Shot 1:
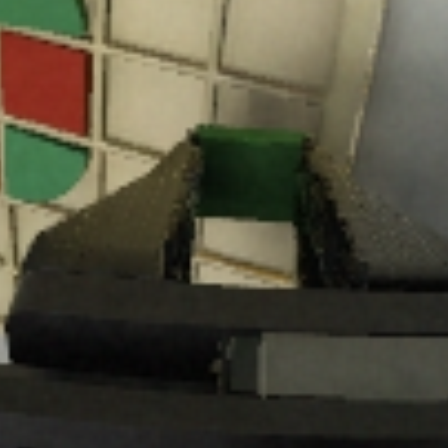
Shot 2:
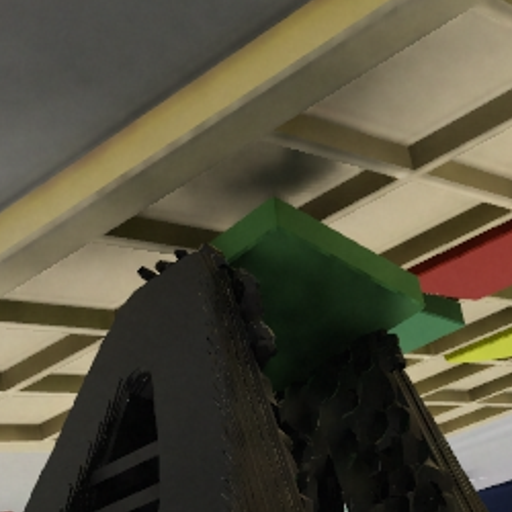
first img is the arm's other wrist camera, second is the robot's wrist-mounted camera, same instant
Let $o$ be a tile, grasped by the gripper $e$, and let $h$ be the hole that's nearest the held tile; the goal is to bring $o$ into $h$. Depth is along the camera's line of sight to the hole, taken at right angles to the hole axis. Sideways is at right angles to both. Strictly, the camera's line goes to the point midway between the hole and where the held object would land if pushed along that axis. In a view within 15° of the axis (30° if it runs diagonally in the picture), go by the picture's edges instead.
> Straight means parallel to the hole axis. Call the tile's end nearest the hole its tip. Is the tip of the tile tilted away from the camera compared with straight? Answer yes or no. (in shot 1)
no
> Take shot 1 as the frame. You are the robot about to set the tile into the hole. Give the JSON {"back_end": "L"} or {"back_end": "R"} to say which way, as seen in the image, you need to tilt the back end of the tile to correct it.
{"back_end": "L"}
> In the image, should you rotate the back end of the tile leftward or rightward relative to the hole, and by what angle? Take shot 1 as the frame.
Leftward, 19°
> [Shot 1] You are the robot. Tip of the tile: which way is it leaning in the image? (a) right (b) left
b
